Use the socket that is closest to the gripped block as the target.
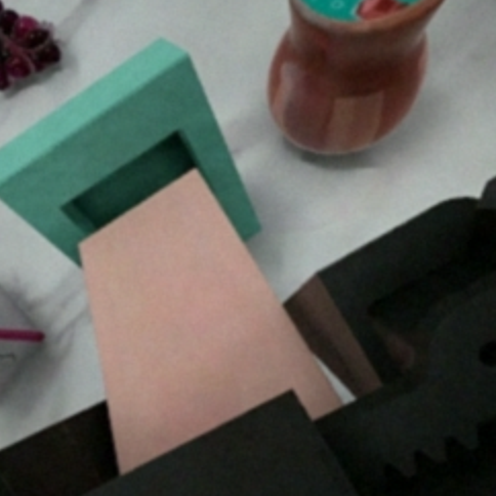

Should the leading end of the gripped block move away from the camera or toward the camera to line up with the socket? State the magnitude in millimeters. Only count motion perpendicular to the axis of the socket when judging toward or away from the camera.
Toward, 11.7 mm
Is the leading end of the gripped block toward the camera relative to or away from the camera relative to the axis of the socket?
Away
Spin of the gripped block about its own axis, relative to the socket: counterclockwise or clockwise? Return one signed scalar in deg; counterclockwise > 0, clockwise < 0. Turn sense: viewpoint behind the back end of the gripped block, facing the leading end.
+3
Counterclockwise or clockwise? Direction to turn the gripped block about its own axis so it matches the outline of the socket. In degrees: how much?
Clockwise, 3°
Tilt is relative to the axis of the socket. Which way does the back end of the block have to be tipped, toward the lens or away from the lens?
Toward the lens
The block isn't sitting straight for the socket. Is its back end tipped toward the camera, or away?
Away
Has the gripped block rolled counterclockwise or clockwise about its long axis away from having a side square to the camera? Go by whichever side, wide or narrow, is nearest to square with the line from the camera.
Counterclockwise
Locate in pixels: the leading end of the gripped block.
[168, 241]
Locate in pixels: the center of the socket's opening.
[155, 215]
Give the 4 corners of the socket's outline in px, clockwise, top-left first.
[58, 208], [182, 125], [230, 221], [135, 282]
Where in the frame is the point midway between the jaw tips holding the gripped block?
[224, 348]
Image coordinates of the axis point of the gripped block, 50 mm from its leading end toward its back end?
[205, 328]
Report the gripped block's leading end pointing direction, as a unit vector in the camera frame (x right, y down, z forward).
[-0.33, -0.72, 0.61]
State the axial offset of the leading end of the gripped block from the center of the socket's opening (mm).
7.3 mm
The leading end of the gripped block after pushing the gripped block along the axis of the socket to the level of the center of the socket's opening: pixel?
[163, 232]
